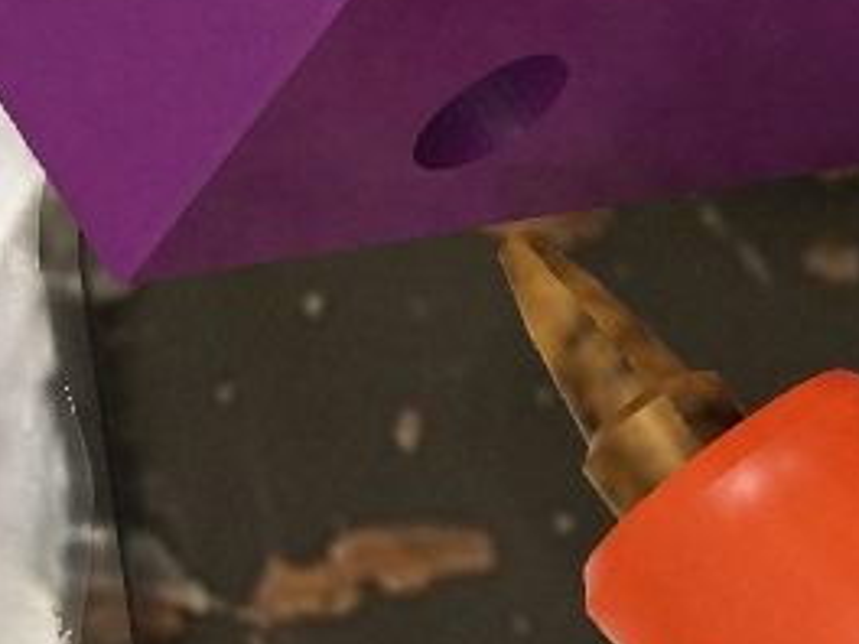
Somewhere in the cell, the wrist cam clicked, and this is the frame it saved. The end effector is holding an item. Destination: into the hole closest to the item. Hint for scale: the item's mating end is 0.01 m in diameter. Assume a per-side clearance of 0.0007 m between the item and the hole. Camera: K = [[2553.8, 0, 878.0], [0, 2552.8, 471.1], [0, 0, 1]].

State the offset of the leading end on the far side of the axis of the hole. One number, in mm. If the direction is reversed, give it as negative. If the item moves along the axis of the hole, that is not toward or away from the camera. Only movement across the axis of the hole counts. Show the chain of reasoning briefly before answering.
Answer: Leading end at [514, 242], hole at [492, 113]
Gap along the axis ≈ 8.7 mm
Pushed straight in, it lands at [438, 130]
Its miss has a component of 14.9 px towards the camera
Scale that way ≈ 6.23 px/mm
Offset = 14.9 / 6.23 = 2.4 mm
So: -2.4
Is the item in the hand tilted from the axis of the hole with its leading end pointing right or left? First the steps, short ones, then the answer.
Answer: Leading end at [514, 242]
20 mm back along its center line: [709, 501]
If it were straight, that would be at [694, 507]
The difference has a component of 15.8 px right
At about 16.8 px/mm, that's 15.8 / 16.8 = 0.9 mm
Its rear end leans asin(0.9 / 20) = 3° that way, so its leading end points left
So: left
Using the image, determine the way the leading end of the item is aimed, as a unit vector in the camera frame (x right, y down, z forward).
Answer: [-0.60, -0.79, 0.12]
